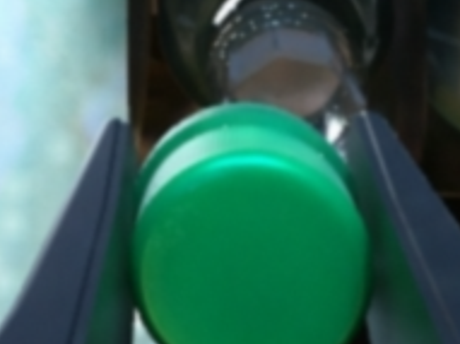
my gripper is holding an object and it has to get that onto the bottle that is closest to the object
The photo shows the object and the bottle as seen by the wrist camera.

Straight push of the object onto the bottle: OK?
Not yet. Swing the object's rear end 2° away from the viewer, pivoting on its leading end. Move the object 7 mm to the right and 2 mm toward the viewer. Then push it straight on.

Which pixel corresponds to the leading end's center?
[244, 208]

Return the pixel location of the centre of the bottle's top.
[292, 118]

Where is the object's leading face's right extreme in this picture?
[353, 200]

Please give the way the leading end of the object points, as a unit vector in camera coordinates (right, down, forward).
[0.08, -0.07, 0.99]

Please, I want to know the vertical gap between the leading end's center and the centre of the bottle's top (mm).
29 mm

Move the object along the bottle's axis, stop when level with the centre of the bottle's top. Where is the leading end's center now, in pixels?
[242, 133]
